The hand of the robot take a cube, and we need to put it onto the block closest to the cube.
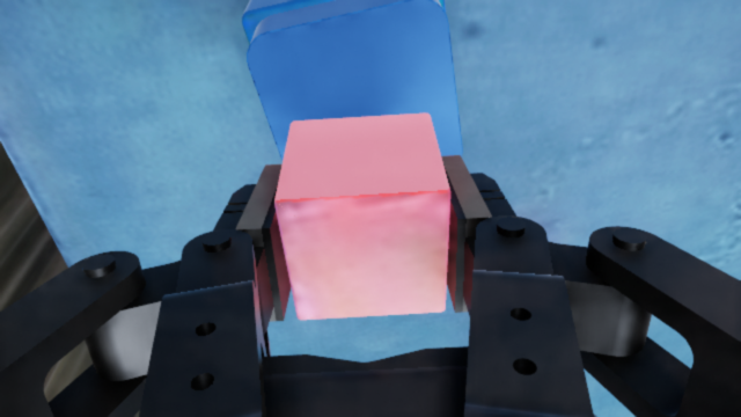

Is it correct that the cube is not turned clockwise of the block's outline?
No
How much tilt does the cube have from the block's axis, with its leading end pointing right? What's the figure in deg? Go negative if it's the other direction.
+1.5
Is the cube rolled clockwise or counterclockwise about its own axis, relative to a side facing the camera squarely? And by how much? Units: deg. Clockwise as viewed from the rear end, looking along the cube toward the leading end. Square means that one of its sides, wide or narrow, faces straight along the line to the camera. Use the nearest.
counterclockwise, 1.9°
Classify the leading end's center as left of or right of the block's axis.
left
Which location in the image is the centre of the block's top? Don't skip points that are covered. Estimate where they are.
(362, 110)
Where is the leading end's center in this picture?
(364, 174)
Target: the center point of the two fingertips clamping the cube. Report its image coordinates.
(365, 204)
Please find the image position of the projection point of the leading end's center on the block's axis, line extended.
(367, 164)
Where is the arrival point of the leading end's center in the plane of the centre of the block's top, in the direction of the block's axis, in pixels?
(359, 120)
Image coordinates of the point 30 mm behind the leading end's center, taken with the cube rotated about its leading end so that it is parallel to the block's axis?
(370, 246)
